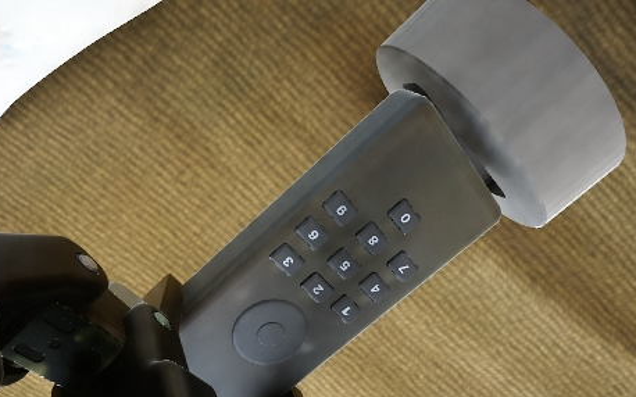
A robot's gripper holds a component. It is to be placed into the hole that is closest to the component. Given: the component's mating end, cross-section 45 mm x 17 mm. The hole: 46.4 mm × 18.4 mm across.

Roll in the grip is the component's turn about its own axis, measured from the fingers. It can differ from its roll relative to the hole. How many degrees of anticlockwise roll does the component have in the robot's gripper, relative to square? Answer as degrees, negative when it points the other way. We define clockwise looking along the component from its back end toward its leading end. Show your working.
Across its leading end, its midline runs from [414, 87] to [493, 205]
Square in the fingers, that would run from [408, 86] to [501, 209]
So it's rolled about 12° clockwise
So: -12
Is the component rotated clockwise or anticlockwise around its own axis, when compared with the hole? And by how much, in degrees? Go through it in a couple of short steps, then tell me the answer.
Across its leading end, its midline runs from [414, 87] to [493, 205]
Matched to the hole, that would run from [407, 86] to [502, 209]
So it's rolled about 13° clockwise
So: 13 degrees clockwise
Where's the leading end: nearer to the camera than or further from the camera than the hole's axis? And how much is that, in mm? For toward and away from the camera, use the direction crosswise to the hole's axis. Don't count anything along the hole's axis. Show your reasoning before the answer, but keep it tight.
Leading end at [457, 150], hole at [453, 141]
Gap along the axis ≈ 6.8 mm
Pushed straight in, it lands at [478, 132]
Its miss has a component of 23.7 px nearer to the camera
Scale that way ≈ 0.91 px/mm
Offset = 23.7 / 0.91 = 26.0 mm
So: 26.0 mm nearer
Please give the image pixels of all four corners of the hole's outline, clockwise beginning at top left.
[399, 84], [418, 82], [509, 200], [483, 190]
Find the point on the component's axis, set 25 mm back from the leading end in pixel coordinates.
[382, 214]
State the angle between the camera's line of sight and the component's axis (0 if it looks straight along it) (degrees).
78
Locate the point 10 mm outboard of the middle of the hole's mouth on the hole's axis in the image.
[428, 163]
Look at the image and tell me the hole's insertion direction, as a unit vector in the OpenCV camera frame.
[0.73, -0.66, -0.21]
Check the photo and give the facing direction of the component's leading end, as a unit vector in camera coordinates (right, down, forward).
[0.74, -0.65, -0.21]
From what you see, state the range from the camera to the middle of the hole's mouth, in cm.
17.2 cm
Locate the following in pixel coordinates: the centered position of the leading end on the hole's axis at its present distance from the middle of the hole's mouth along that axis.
[436, 156]
